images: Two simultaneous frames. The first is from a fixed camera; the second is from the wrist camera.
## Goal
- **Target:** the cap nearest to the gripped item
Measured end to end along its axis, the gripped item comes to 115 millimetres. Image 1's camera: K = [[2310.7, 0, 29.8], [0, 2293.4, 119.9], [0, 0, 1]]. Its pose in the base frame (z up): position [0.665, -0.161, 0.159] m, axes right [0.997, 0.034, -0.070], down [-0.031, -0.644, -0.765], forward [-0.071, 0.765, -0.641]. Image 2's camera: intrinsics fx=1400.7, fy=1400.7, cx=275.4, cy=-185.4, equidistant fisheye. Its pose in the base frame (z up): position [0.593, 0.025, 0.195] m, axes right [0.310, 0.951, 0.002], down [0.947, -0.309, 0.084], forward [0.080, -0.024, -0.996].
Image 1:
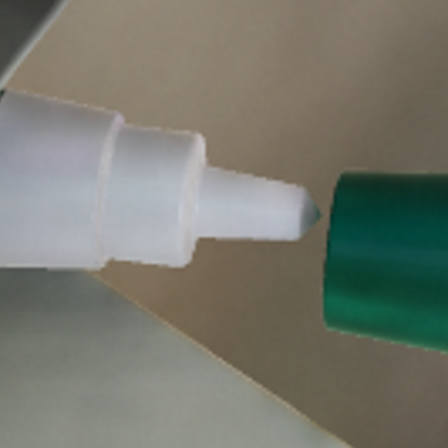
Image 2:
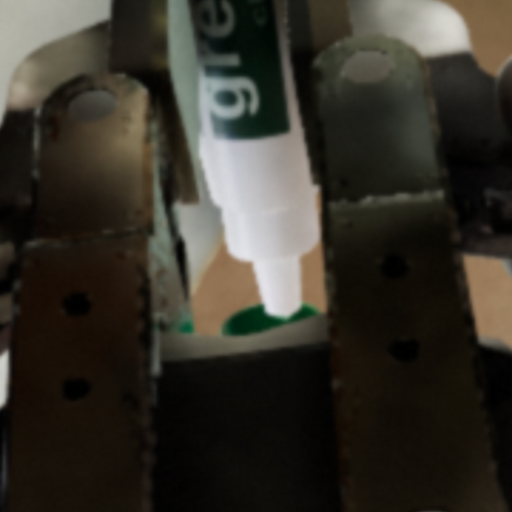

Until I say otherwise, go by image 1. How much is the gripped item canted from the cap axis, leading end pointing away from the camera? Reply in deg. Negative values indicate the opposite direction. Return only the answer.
1
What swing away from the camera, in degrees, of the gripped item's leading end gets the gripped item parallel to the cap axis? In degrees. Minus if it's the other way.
-1
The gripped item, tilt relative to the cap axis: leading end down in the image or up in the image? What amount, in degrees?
1 degree down
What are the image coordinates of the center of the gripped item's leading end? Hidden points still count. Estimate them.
[322, 215]
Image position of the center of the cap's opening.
[332, 249]
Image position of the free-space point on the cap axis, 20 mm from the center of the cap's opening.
[122, 227]
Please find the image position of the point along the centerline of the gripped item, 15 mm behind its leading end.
[164, 196]
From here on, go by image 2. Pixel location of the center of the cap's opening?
[271, 322]
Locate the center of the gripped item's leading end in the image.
[284, 320]
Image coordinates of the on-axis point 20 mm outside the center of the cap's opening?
[254, 194]
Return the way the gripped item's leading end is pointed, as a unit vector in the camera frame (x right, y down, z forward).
[0.12, 0.99, 0.11]
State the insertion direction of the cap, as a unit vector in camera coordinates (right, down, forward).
[0.12, 0.99, 0.08]
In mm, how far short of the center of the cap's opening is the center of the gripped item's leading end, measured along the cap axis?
1.2 mm
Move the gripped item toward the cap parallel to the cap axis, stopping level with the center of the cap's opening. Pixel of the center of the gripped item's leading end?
[285, 327]
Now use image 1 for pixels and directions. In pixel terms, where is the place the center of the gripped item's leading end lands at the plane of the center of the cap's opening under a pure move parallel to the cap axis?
[335, 217]
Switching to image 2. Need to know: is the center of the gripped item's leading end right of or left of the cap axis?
right
